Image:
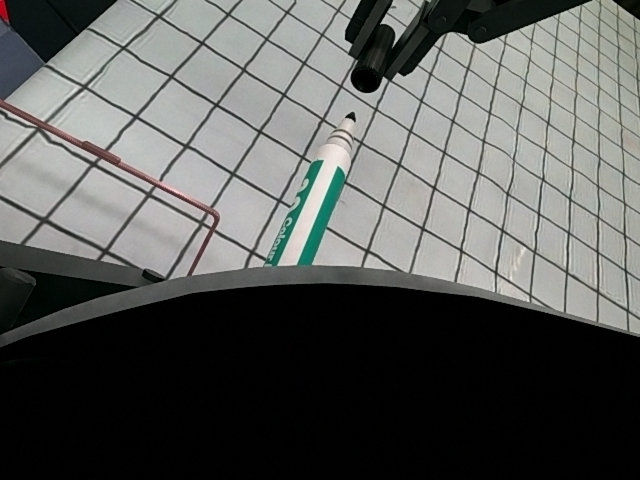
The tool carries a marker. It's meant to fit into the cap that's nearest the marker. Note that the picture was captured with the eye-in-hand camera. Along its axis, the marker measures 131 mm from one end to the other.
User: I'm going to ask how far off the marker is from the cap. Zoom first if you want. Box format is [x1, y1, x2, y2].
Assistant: [270, 20, 430, 180]
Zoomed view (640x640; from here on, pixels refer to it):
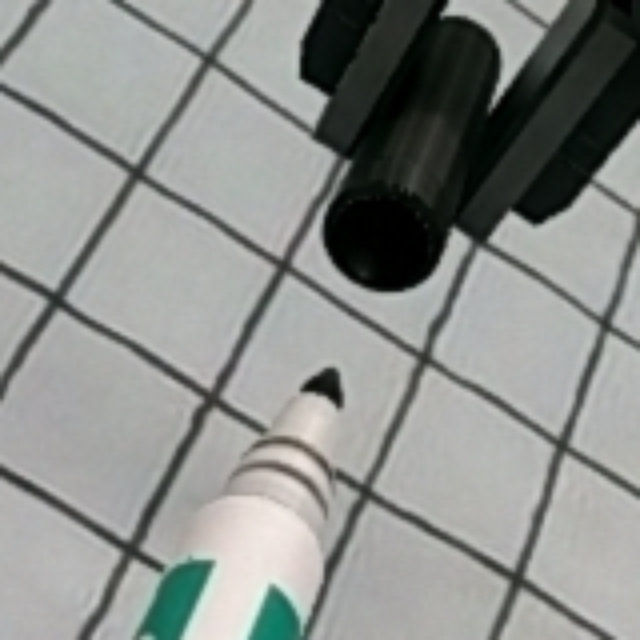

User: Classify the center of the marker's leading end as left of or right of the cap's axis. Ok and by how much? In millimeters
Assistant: 0.6 mm right

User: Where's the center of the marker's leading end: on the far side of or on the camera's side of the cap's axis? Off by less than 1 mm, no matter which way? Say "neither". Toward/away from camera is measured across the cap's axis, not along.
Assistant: Camera's side

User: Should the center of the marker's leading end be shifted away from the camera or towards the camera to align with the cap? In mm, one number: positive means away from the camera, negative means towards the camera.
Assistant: +2.9
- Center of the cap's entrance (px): (380, 241)
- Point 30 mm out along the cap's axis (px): (319, 389)
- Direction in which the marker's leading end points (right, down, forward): [0.31, -0.79, 0.53]
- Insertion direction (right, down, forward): [0.30, -0.78, 0.54]
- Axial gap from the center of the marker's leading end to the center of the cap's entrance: 29.6 mm
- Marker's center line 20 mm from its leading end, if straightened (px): (286, 483)
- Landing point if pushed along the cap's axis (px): (392, 225)
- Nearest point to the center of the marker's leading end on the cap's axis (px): (320, 387)
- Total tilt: 1 degree
